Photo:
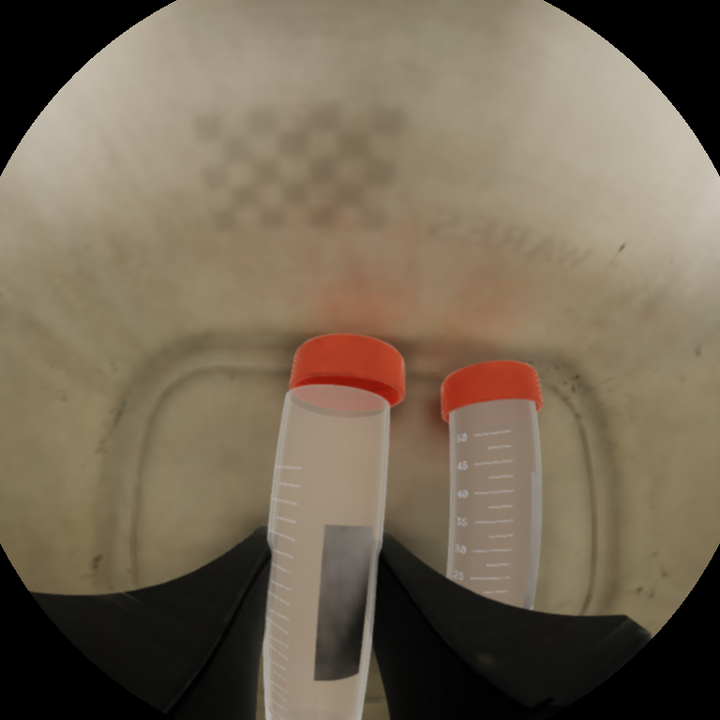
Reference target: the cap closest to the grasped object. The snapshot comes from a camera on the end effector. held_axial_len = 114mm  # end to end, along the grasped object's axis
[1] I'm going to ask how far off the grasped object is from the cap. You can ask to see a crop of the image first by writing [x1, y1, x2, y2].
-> [80, 280, 520, 720]
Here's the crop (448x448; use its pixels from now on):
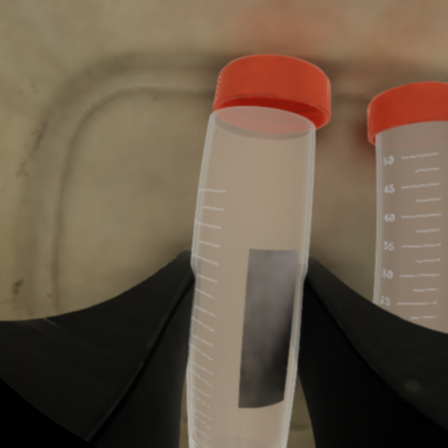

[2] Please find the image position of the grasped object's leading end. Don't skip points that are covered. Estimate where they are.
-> (262,126)

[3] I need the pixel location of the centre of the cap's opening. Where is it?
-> (271,117)

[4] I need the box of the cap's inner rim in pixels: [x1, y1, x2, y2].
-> [217, 96, 325, 132]

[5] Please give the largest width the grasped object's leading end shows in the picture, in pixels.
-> 106

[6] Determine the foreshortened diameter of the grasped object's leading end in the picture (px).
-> 33

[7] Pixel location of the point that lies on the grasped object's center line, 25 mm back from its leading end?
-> (253,216)

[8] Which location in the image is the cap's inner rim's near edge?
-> (274,97)

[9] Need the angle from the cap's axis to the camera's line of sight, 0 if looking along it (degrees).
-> 72

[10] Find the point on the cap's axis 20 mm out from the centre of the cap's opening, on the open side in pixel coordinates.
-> (266,185)

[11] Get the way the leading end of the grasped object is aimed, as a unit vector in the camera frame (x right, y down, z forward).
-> [0.07, -0.89, 0.46]

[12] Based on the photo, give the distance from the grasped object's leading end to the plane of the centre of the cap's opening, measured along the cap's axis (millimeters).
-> 3.9

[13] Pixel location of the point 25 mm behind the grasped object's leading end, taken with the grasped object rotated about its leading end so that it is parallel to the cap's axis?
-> (254,216)

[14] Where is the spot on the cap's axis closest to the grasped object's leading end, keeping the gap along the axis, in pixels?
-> (270,130)

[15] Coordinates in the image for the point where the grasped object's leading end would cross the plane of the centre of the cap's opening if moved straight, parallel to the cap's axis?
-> (263,113)

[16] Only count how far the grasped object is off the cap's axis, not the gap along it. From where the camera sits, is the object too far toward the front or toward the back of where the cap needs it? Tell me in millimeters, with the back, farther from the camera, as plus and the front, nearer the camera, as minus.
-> -3.3 mm

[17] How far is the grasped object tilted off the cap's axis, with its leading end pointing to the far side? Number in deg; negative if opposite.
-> +1

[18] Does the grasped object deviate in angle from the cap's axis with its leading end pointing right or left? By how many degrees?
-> 1 deg right
